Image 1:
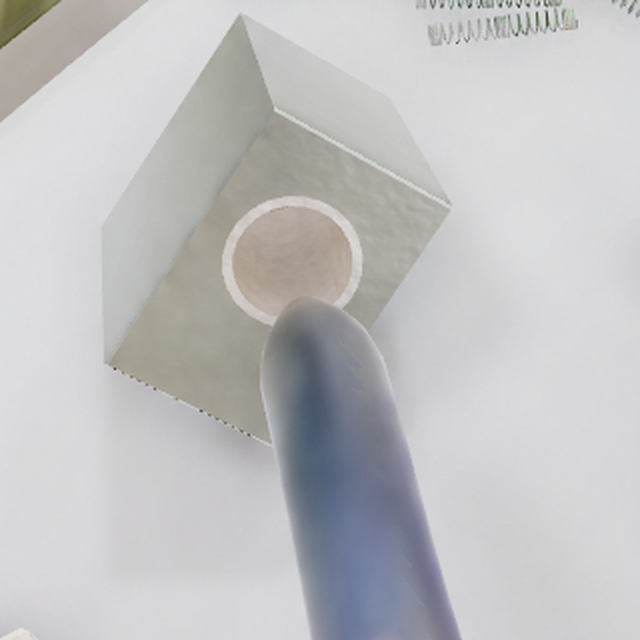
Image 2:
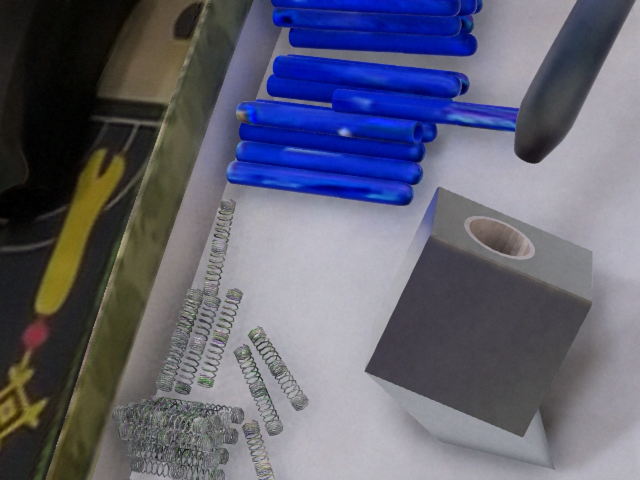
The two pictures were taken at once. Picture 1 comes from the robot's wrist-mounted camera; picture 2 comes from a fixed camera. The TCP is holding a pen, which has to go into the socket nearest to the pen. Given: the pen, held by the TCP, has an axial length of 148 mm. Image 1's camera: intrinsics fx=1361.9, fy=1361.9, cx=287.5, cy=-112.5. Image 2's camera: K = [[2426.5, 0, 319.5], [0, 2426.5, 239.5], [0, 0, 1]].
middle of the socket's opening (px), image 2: (499, 237)

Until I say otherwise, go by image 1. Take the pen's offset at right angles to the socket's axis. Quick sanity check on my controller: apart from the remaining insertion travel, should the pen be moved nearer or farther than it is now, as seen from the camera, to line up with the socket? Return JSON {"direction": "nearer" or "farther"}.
{"direction": "farther"}

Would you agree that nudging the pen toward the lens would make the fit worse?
Yes
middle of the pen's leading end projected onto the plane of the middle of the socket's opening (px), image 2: (485, 239)
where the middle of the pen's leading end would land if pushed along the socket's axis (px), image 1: (280, 228)
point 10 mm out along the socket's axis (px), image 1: (305, 303)

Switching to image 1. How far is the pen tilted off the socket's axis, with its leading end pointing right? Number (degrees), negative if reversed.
1
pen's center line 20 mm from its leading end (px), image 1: (334, 425)
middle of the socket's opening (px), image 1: (293, 263)
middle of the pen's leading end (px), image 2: (525, 157)
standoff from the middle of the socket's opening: 22.5 mm
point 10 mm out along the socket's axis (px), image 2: (517, 202)
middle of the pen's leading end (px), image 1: (307, 320)

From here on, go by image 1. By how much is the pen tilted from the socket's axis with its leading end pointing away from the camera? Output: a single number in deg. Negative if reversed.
1
